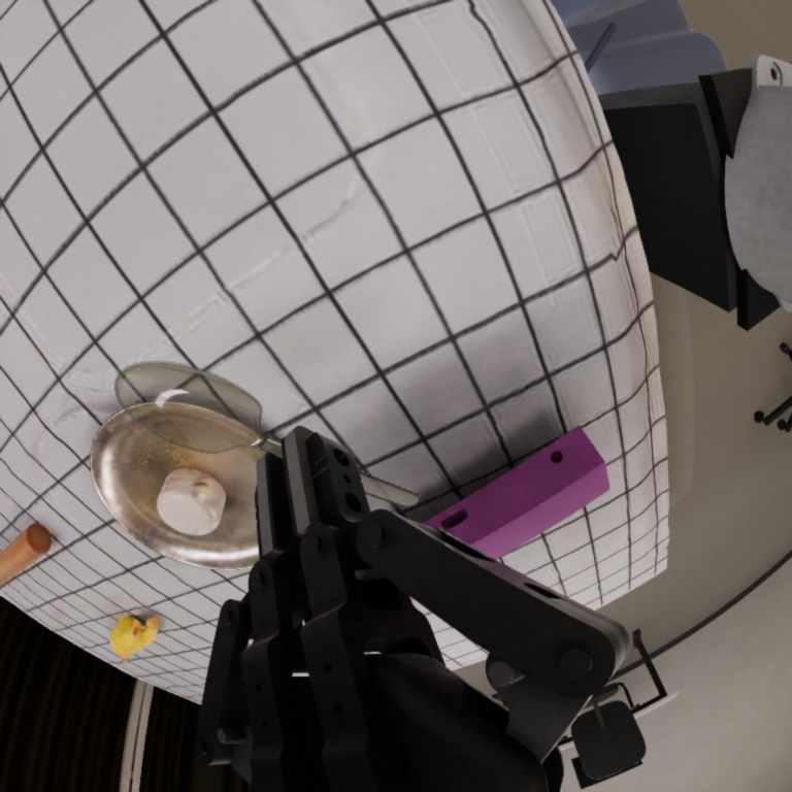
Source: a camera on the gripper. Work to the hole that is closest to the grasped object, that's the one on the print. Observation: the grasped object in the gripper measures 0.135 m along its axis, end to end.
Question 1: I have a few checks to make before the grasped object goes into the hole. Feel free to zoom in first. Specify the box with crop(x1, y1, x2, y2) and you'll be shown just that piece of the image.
crop(370, 430, 520, 580)
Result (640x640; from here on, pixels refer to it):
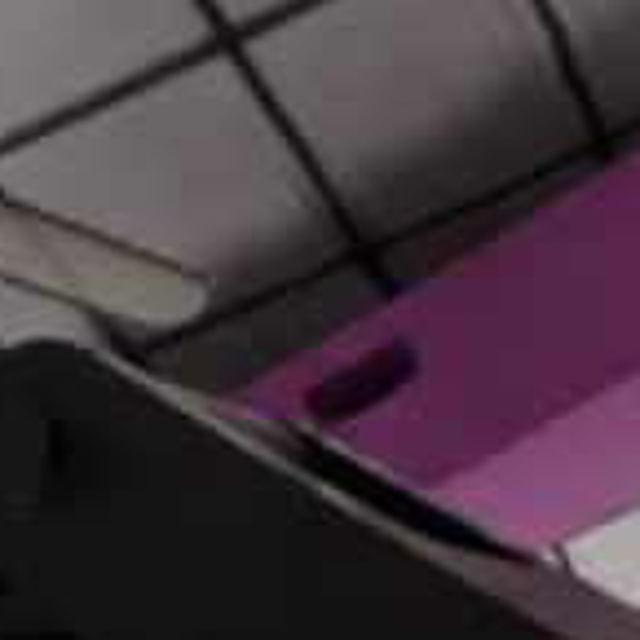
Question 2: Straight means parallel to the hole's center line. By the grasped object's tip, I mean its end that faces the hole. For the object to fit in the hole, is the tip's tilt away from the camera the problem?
No
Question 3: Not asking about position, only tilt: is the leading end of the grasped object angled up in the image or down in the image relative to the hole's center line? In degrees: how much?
4° up
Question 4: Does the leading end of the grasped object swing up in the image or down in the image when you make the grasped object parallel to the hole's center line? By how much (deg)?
4° down
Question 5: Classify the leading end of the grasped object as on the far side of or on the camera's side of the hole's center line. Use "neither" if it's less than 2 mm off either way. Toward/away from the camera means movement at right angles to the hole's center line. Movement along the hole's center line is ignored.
Far side
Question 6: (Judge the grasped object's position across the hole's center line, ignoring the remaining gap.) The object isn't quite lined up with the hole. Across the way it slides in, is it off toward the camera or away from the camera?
away
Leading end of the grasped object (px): [195, 311]
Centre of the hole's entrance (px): [361, 384]
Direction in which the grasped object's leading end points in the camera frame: [0.60, 0.41, 0.69]
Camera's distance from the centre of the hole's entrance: 20.0 cm
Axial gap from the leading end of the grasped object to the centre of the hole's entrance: 22.9 mm
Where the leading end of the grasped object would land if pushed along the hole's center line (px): [288, 358]
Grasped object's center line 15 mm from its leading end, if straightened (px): [123, 274]
